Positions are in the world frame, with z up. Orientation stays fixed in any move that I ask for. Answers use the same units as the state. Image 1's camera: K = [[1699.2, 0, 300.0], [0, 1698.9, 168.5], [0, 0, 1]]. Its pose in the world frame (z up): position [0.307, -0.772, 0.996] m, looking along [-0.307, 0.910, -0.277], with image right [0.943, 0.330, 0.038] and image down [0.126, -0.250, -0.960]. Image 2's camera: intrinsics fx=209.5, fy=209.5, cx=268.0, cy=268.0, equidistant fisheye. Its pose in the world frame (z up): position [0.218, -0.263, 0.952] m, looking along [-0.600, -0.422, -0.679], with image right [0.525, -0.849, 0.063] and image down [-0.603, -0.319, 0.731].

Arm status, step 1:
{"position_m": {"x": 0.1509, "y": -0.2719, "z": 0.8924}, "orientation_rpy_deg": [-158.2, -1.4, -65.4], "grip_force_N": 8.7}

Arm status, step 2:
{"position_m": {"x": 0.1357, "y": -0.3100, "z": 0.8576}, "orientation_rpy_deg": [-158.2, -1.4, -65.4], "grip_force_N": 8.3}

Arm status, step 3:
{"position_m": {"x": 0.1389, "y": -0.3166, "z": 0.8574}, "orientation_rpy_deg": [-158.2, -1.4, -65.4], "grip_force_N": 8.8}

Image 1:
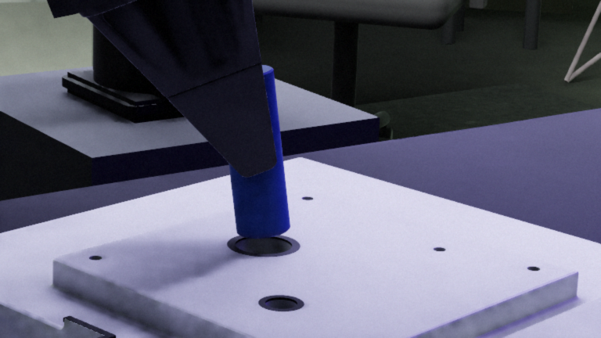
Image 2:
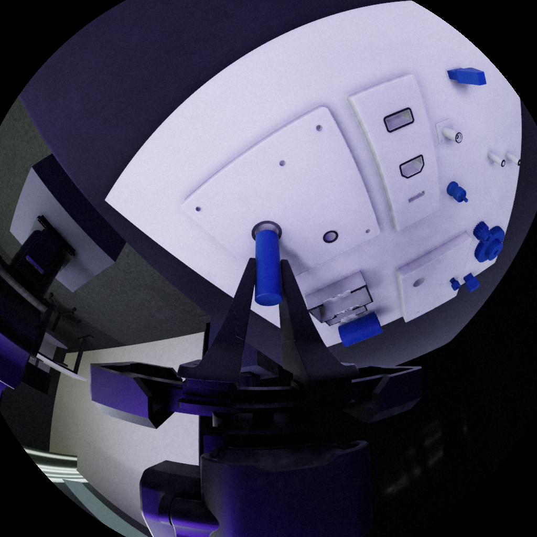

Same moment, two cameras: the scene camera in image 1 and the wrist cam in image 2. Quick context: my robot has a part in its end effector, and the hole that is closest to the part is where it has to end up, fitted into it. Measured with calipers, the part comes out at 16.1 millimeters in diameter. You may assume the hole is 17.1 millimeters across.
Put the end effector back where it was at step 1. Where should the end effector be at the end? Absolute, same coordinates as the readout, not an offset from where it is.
{"x": 0.1509, "y": -0.2719, "z": 0.8924}
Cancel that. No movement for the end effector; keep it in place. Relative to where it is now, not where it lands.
{"x": 0.0000, "y": 0.0000, "z": 0.0000}
